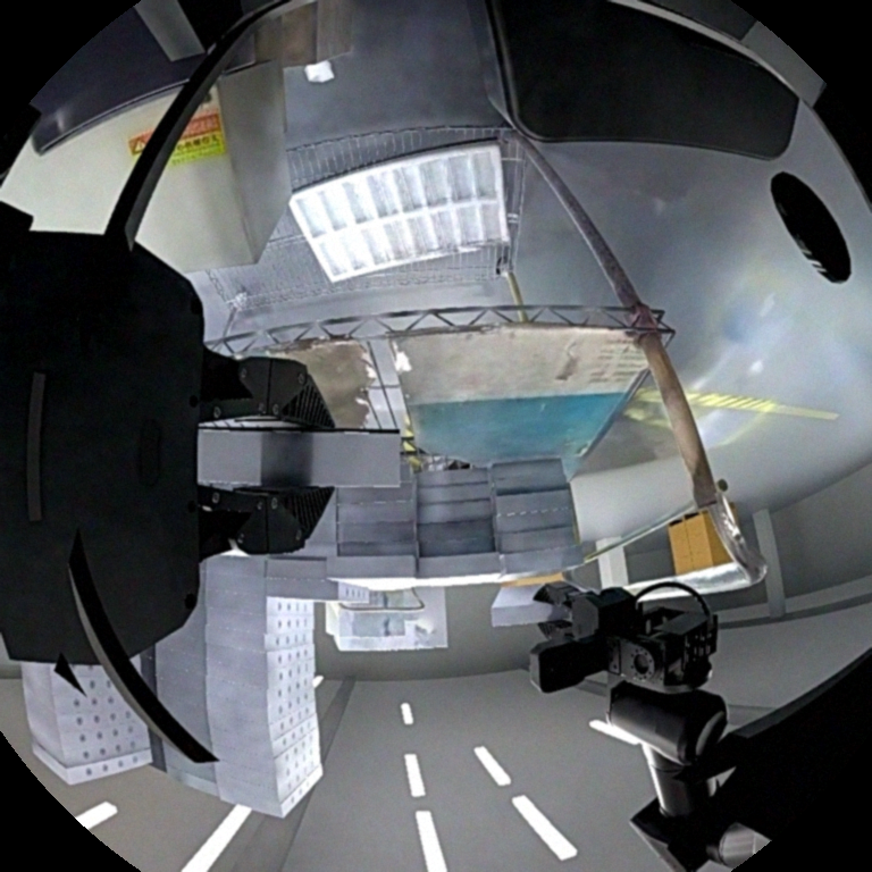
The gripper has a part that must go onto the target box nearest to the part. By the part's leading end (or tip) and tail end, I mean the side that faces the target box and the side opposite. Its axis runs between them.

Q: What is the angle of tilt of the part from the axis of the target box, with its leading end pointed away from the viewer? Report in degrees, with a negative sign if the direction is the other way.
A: -11

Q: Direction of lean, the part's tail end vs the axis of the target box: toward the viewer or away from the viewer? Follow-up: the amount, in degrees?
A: Away, 11°

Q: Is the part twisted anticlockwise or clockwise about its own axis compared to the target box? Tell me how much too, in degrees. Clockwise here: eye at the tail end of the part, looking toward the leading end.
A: Anticlockwise, 12°

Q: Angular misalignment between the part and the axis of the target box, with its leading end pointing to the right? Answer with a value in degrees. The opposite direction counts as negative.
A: 1

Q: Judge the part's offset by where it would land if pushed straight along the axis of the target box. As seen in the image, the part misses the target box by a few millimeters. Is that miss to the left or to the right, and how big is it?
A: To the left, 8.1 mm

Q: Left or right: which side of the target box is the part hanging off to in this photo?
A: left

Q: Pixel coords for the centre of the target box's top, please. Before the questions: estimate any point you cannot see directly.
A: [533, 575]

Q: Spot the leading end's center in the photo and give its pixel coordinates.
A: [530, 592]

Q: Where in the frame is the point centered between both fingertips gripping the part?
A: [541, 607]

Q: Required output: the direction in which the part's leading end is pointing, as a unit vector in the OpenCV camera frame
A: [-0.08, -0.96, 0.27]

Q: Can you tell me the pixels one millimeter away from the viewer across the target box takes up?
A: 0.0

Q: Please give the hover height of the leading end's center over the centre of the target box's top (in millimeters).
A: 27.8 mm

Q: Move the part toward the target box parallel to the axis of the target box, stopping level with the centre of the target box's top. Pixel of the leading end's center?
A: [528, 577]

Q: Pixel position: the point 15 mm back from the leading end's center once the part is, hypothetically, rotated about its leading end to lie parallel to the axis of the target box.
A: [530, 601]
